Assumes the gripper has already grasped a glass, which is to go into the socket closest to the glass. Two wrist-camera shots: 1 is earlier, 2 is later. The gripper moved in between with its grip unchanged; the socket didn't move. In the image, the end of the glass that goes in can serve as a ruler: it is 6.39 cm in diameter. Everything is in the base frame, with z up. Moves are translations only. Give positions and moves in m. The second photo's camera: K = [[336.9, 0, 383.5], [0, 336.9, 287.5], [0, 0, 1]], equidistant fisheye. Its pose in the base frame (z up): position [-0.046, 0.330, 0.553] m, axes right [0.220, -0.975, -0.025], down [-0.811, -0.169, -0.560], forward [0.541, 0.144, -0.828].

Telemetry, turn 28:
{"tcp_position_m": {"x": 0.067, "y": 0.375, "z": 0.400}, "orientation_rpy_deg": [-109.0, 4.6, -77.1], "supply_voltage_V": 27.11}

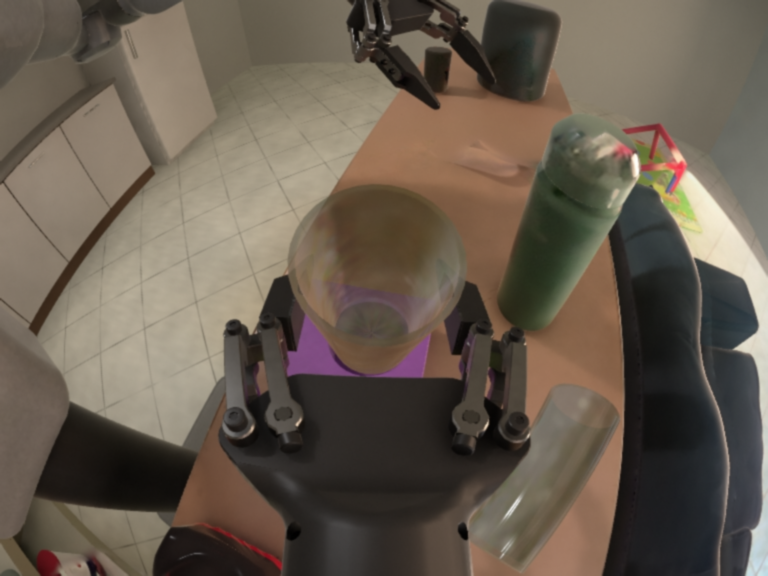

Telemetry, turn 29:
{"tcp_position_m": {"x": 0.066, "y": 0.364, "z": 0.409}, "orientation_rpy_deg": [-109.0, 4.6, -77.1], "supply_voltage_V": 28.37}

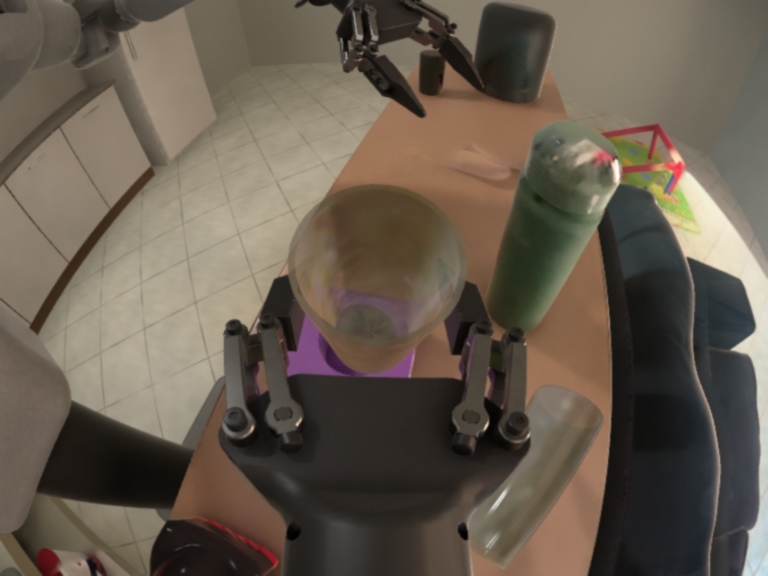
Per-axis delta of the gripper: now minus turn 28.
{"x": -0.001, "y": -0.011, "z": 0.009}

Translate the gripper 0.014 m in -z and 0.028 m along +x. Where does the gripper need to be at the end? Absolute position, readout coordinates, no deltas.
{"x": 0.094, "y": 0.364, "z": 0.395}
